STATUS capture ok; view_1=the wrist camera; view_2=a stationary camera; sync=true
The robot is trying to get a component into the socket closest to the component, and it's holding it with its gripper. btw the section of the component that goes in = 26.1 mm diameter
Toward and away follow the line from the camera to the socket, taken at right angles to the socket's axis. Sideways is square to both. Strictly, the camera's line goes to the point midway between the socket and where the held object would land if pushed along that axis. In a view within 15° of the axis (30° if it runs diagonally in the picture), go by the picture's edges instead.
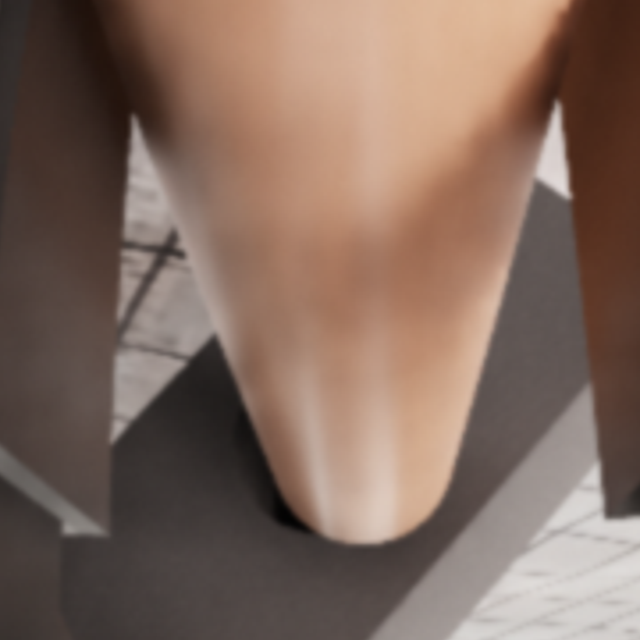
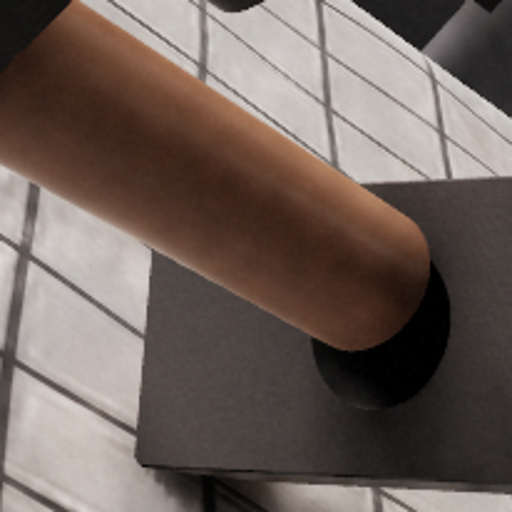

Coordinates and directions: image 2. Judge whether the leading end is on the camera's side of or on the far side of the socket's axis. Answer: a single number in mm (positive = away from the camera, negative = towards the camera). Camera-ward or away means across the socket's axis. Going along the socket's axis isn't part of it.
2.0
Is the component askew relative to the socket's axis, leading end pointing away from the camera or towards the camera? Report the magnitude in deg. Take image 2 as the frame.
towards, 4°
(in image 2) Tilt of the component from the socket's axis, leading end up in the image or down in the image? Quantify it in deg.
down, 11°
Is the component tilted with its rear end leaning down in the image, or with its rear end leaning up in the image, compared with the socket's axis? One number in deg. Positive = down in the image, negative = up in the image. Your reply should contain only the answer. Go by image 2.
-11
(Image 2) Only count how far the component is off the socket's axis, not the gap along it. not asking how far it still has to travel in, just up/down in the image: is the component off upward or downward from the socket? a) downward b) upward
b
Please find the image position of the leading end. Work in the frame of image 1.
[362, 456]
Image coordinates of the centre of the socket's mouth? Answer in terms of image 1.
[328, 437]
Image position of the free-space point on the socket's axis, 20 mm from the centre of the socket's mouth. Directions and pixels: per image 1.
[299, 386]
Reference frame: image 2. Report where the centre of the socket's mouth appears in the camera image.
[379, 324]
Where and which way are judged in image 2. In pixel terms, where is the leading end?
[369, 281]
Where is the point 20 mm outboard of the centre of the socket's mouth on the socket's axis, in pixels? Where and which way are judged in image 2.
[310, 309]
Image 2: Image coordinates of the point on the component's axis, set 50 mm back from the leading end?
[187, 170]
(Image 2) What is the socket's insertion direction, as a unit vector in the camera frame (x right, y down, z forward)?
[0.55, 0.11, 0.83]
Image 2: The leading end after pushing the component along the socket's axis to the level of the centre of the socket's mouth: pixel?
[379, 284]
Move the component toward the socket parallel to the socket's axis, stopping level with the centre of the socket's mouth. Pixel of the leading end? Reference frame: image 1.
[366, 463]
